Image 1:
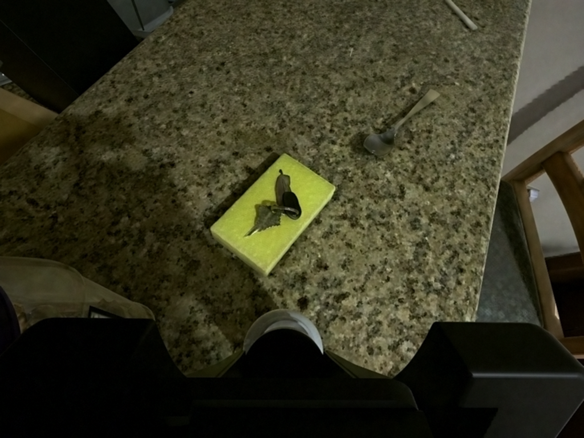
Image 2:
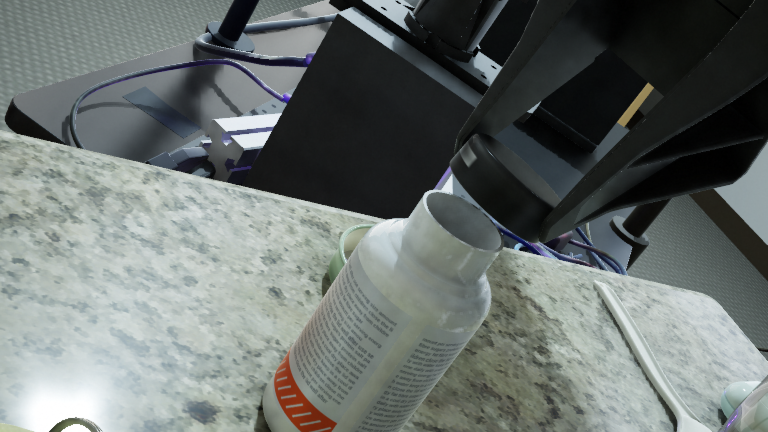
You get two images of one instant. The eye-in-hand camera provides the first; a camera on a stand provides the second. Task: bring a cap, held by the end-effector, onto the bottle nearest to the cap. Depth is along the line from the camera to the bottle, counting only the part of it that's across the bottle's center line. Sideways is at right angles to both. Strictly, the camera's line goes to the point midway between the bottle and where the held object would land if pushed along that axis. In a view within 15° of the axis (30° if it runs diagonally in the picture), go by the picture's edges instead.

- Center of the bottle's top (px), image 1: [285, 347]
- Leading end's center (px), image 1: [284, 367]
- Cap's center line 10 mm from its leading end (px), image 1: [284, 372]
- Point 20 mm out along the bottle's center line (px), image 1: [288, 345]
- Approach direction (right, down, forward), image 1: [-0.08, 0.43, 0.90]
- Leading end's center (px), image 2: [493, 202]
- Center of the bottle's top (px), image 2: [464, 220]
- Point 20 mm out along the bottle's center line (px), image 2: [496, 174]
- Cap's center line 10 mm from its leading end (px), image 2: [514, 180]
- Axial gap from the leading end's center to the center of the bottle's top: 8.0 mm
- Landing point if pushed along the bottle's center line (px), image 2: [481, 219]
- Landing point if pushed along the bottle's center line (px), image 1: [283, 367]
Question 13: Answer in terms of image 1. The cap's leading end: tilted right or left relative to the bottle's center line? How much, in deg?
4° right
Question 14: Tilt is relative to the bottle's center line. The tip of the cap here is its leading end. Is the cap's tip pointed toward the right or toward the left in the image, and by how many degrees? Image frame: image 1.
Toward the right, 4°
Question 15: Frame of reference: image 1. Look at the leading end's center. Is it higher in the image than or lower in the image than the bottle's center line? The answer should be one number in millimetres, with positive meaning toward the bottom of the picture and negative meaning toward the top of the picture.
9.9
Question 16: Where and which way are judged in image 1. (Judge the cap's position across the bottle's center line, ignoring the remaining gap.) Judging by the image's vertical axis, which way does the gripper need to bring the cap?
Up
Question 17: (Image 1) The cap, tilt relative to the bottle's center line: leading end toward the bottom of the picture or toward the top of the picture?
Up
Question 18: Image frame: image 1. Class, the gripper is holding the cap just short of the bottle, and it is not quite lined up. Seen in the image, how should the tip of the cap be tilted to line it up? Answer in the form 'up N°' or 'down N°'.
down 12°
